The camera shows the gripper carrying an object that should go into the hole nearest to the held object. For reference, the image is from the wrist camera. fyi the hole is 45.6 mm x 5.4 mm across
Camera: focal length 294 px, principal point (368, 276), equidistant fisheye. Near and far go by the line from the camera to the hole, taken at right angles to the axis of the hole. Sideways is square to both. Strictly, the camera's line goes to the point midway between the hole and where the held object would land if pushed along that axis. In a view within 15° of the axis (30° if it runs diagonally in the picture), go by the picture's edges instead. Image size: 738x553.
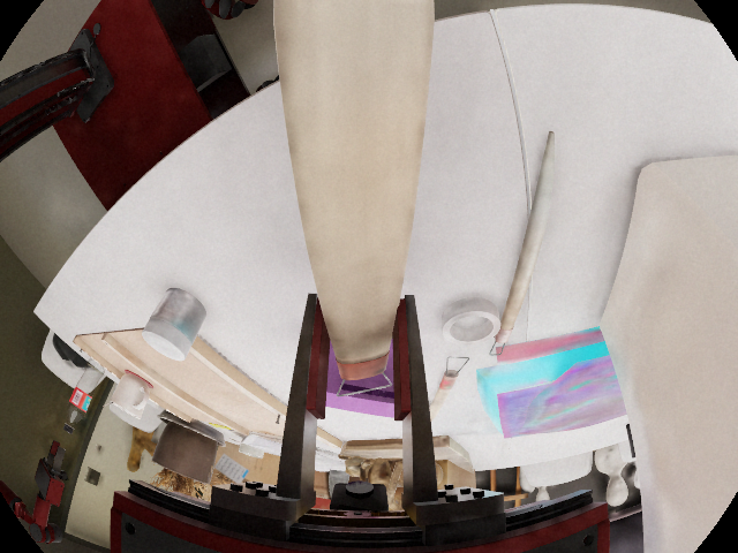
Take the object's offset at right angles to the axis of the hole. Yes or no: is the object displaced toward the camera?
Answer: Yes
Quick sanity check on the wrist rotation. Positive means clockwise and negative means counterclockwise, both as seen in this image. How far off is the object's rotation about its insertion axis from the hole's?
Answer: -20°
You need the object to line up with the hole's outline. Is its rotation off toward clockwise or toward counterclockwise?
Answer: It's off toward counterclockwise.
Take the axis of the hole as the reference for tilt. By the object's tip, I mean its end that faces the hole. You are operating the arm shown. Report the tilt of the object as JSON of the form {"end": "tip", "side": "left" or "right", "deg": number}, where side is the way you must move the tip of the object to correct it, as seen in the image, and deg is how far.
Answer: {"end": "tip", "side": "left", "deg": 5}
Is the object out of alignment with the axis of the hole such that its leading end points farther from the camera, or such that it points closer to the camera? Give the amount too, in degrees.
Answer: farther, 10°
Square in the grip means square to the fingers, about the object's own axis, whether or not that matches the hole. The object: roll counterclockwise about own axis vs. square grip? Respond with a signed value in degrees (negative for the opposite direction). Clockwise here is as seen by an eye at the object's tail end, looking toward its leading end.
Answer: +13
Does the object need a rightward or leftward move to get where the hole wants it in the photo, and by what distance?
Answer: Rightward, 3.3 mm
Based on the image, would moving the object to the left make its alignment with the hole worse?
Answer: Yes
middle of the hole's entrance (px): (369, 391)
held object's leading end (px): (364, 391)
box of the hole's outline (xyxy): [339, 383, 398, 399]
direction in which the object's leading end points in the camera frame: [-0.01, 0.58, 0.81]
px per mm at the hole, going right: 1.3
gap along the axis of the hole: 8.2 mm
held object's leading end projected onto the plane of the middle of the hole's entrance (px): (363, 395)
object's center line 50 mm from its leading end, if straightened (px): (376, 361)
